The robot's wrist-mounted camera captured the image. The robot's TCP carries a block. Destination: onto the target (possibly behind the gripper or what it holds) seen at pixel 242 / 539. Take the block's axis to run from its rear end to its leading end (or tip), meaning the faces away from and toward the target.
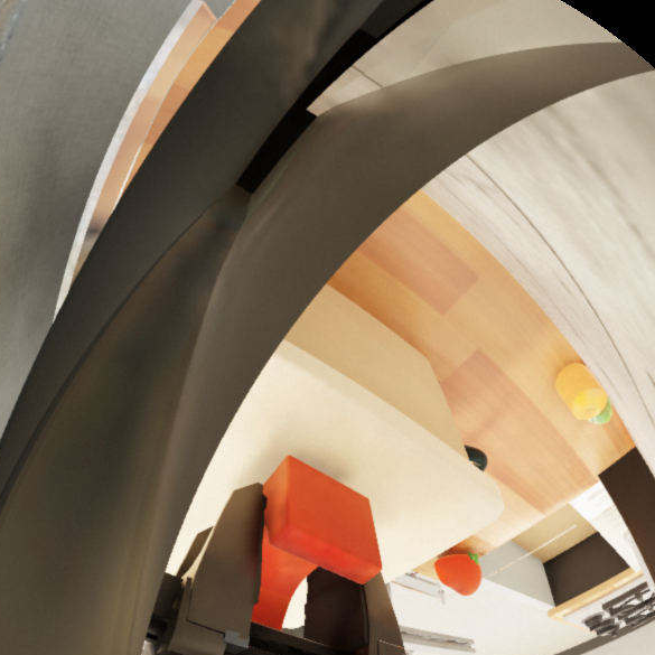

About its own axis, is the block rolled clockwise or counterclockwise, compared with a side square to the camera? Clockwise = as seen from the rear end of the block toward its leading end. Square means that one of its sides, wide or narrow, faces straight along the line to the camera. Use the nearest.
Clockwise

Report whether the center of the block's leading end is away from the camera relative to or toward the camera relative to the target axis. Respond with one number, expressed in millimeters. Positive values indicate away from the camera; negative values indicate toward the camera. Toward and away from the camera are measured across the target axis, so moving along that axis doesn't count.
-19

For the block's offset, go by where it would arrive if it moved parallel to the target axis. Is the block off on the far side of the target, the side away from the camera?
No

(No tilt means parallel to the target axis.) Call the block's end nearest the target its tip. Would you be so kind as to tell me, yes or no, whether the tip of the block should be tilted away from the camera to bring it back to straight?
No

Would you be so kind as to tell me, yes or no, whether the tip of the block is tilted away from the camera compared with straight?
Yes

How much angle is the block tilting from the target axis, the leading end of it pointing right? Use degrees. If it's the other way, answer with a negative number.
1

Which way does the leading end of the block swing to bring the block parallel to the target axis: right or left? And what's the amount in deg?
Left, 1 deg

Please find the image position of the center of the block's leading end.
(275,534)

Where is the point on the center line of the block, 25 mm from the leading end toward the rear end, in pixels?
(273,597)

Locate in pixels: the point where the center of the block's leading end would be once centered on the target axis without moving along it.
(240,560)

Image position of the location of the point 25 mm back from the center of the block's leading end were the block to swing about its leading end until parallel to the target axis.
(273,604)

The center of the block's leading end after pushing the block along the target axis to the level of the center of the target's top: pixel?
(276,512)

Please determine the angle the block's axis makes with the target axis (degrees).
10 deg
